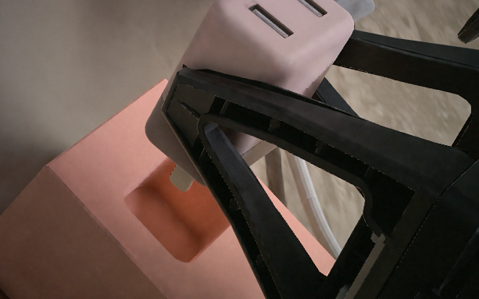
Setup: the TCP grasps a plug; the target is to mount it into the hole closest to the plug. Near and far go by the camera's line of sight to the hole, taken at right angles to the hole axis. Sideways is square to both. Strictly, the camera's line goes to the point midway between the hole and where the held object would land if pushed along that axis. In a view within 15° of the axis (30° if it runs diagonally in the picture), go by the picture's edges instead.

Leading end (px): [189, 178]
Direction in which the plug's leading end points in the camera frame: [-0.42, 0.69, 0.58]
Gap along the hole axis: 24 mm
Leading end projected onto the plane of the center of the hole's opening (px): [145, 220]

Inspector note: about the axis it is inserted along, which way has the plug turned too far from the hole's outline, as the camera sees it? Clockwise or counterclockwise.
clockwise

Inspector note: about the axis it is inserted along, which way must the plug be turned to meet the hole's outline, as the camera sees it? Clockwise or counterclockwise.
counterclockwise

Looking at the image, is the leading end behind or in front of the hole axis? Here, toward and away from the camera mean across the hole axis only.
In front

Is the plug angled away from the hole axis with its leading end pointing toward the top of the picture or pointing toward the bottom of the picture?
Down

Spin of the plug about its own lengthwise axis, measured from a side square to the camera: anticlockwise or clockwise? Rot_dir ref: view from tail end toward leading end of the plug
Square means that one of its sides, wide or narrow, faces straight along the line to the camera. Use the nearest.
Clockwise
